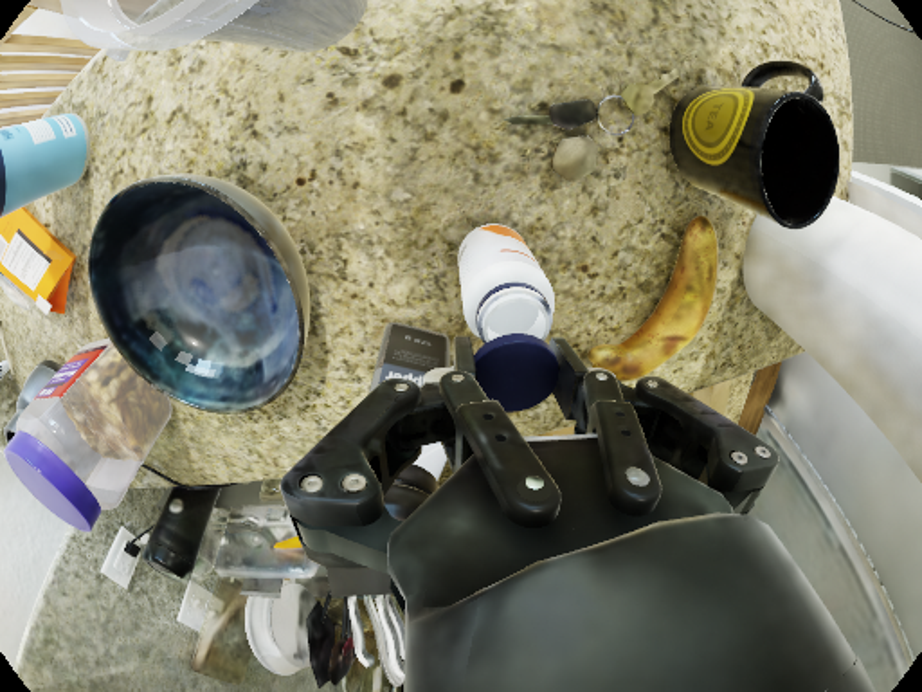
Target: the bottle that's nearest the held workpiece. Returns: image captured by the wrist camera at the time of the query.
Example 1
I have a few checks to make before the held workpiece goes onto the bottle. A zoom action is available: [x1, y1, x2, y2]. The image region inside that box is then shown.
[400, 260, 590, 450]
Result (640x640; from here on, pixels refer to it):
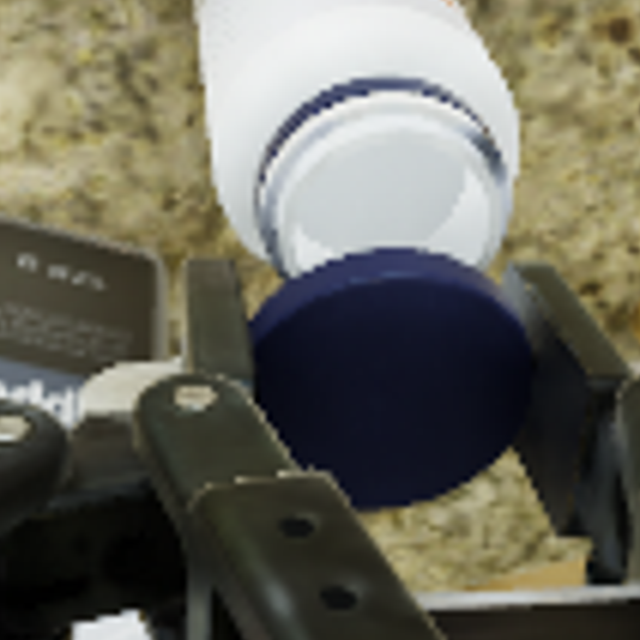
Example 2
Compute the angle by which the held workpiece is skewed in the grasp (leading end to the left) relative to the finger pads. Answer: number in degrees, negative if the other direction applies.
0
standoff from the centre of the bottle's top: 28.4 mm
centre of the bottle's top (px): (392, 230)
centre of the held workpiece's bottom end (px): (379, 372)
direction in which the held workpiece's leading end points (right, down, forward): [-0.04, -0.57, 0.82]
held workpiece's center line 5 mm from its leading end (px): (385, 397)
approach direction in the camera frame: [-0.04, -0.55, 0.83]
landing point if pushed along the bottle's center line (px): (349, 254)
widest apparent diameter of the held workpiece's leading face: 300 px
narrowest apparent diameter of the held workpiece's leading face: 231 px
